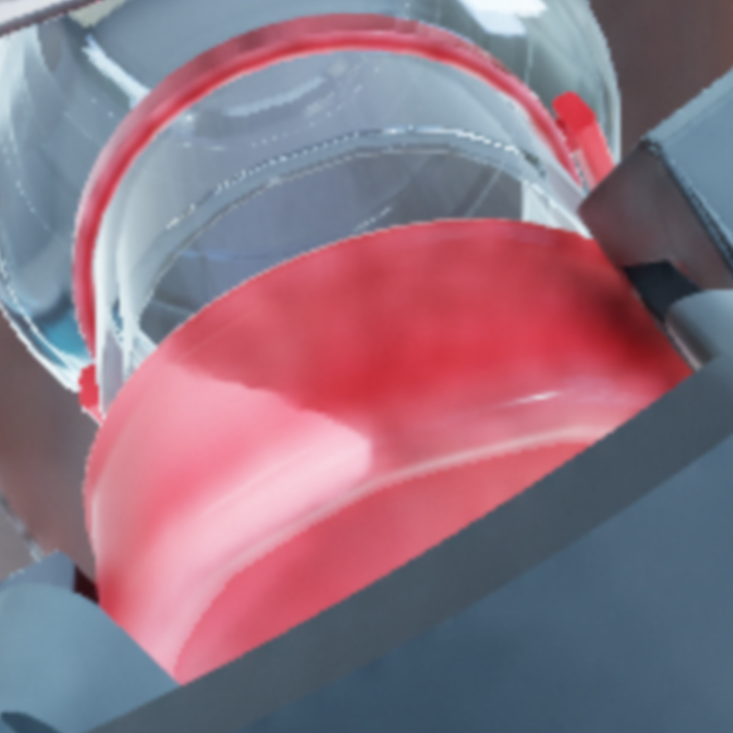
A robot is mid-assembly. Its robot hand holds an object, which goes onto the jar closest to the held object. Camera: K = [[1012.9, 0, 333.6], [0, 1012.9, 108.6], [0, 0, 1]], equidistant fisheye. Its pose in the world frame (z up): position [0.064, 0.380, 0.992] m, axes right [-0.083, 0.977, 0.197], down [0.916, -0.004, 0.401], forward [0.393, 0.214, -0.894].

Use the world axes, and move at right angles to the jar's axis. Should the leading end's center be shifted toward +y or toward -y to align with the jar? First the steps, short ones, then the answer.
Move to the right ≈ 1.5 mm, along [-0.37, 0.93, 0.00]
Move further from the camera ≈ -10.4 mm, along [0.93, 0.37, 0.00]
y: 1.5 × 0.93 + -10.4 × 0.37 = -2.5 mm
Answer: -y
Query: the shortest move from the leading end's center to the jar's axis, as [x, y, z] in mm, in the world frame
[-10.2, -2.4, 0.0]
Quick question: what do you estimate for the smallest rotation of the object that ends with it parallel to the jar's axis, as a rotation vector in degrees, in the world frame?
[1, -4, 0]
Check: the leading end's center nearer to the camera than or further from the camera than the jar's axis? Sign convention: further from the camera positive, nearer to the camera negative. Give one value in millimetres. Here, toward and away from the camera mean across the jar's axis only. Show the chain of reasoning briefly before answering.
Leading end at (405, 479), jar at (378, 381)
Gap along the axis ≈ 15.3 mm
Pushed straight on, it lands at (384, 422)
Its miss has a component of 41.3 px further from the camera
Scale that way ≈ 3.98 px/mm
Offset = 41.3 / 3.98 = 10.4 mm
Answer: 10.4
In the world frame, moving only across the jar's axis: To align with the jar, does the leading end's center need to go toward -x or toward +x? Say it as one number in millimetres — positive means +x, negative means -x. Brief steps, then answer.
Move to the right ≈ 1.5 mm, along [-0.37, 0.93, 0.00]
Move further from the camera ≈ -10.4 mm, along [0.93, 0.37, 0.00]
x: 1.5 × -0.37 + -10.4 × 0.93 = -10.2 mm
Answer: -10.2
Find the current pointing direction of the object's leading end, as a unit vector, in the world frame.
[-0.06, -0.03, -1.00]
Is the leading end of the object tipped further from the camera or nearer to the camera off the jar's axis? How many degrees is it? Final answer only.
Nearer, 4°
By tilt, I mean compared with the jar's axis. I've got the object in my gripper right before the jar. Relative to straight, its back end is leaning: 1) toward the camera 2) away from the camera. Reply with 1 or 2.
2
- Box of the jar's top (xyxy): [101, 134, 629, 561]
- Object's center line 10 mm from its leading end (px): (421, 522)
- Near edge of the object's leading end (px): (317, 245)
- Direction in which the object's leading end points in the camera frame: [-0.22, -0.46, 0.86]
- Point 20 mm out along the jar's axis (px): (406, 456)
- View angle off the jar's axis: 42°
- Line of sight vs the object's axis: 51°
